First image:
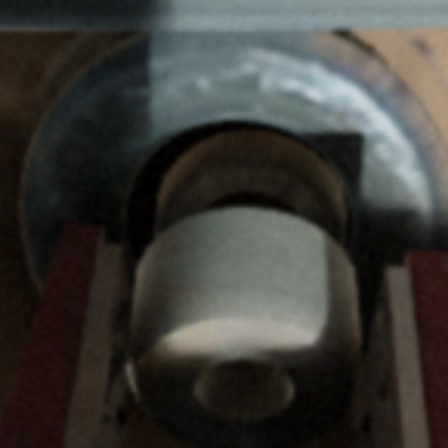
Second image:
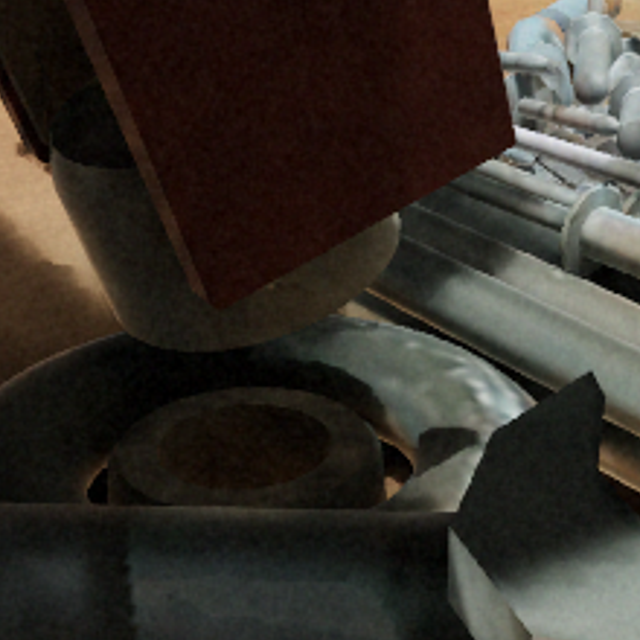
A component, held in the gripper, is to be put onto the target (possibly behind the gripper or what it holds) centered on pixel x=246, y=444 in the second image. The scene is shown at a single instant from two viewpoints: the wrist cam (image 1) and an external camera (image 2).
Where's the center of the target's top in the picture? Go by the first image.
[249, 246]

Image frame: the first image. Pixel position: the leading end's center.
[245, 289]

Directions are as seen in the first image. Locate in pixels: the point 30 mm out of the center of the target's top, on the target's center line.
[243, 382]

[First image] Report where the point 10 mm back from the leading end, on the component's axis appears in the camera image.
[244, 360]

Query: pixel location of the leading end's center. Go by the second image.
[256, 259]

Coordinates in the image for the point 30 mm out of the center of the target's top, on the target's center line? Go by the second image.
[212, 68]

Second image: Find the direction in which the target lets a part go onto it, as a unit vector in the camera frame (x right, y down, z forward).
[-0.02, 0.85, 0.53]

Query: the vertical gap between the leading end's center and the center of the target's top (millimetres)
15.3 mm

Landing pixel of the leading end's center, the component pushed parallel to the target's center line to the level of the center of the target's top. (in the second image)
[269, 435]

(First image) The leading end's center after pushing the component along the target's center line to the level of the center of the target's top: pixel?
[248, 228]

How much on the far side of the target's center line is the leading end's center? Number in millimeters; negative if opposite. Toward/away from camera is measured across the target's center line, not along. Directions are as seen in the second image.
+1.2

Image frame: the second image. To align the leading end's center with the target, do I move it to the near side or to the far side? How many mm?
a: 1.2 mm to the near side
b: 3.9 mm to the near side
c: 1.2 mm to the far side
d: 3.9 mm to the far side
a

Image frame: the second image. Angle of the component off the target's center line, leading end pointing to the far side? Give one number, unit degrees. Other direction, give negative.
+8.4

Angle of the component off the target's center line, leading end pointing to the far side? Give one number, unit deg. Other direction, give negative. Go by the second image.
+8.4

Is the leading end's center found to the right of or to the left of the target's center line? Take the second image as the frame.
right

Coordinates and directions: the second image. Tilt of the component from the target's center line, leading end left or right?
right

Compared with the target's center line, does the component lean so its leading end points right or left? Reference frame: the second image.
right

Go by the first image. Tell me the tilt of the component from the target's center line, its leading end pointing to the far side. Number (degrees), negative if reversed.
-16.7

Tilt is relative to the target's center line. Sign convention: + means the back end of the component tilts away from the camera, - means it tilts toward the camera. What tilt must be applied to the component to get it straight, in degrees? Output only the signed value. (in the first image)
-16.7
